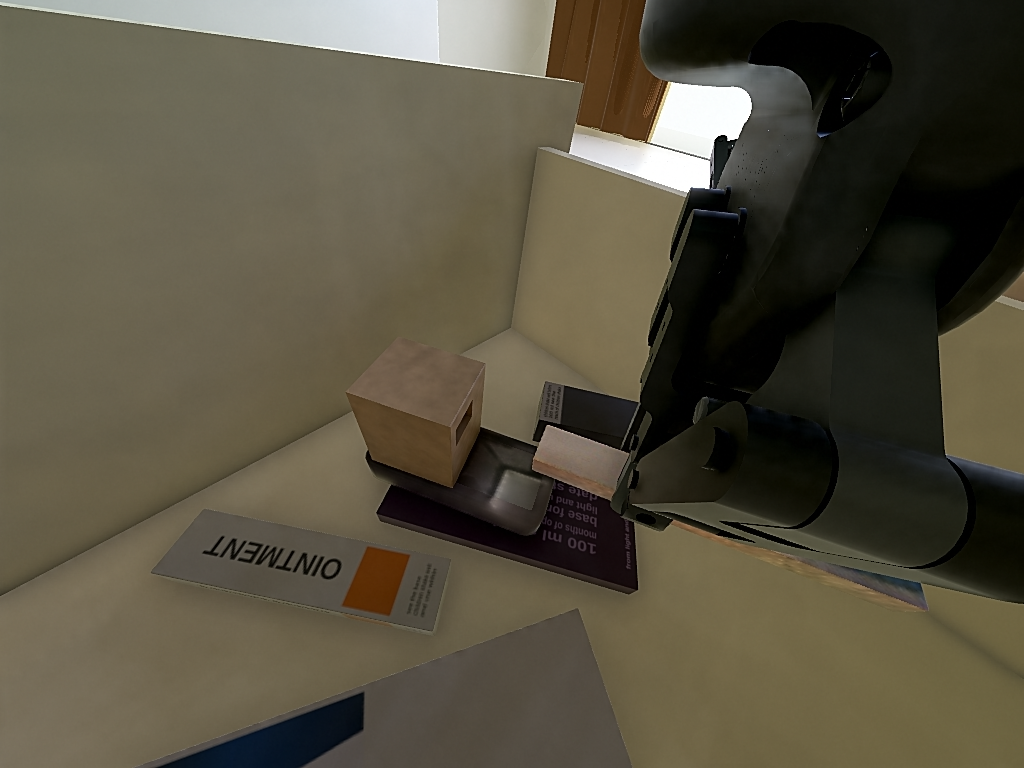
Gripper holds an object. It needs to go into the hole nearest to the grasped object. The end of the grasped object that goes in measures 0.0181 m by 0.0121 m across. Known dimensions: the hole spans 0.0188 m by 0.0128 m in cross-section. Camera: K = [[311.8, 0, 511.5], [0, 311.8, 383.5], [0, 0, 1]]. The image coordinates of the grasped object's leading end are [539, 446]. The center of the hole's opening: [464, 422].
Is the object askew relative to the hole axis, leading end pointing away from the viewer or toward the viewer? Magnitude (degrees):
6° away

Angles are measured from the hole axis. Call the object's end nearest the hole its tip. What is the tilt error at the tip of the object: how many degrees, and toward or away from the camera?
6° away from the camera

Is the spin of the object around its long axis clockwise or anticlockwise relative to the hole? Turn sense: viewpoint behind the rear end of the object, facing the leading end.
Anticlockwise

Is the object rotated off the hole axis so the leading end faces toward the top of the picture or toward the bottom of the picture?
Up

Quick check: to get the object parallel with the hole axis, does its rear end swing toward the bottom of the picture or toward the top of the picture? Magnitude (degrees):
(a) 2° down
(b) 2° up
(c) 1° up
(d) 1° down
b

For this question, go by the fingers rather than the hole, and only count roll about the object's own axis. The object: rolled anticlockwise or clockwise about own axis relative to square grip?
Anticlockwise

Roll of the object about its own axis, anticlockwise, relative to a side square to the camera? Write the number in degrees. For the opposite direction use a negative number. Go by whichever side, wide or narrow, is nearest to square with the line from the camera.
-25

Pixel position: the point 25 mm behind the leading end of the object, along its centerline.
[594, 468]

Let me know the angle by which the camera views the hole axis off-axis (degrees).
77

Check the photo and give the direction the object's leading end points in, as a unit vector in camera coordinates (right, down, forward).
[-0.92, -0.31, 0.23]

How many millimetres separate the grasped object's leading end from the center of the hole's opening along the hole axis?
35.6 mm

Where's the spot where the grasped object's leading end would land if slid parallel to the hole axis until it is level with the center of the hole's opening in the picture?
[464, 422]
